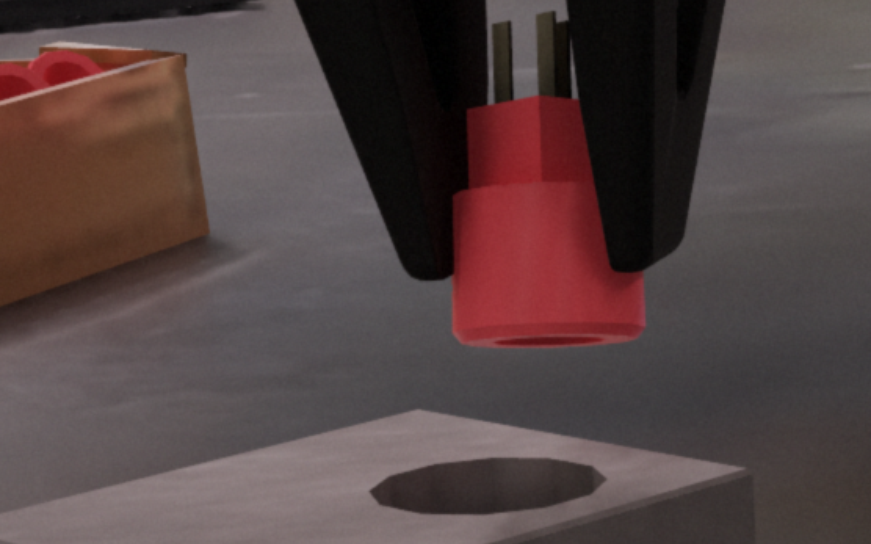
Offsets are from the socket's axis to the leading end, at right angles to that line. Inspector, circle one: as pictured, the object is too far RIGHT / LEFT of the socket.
Right
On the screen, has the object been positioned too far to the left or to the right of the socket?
It has been positioned too far to the right.
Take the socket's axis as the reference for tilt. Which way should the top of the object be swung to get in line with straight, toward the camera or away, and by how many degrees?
Toward the camera, 15°
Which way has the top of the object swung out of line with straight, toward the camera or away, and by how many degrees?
Away from the camera, 15°
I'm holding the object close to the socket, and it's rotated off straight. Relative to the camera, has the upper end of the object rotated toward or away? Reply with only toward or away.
away
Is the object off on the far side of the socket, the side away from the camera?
No
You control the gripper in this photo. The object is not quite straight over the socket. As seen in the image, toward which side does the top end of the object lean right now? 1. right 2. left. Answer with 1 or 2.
1
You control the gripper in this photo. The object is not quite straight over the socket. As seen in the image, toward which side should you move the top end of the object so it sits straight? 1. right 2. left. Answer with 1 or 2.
2
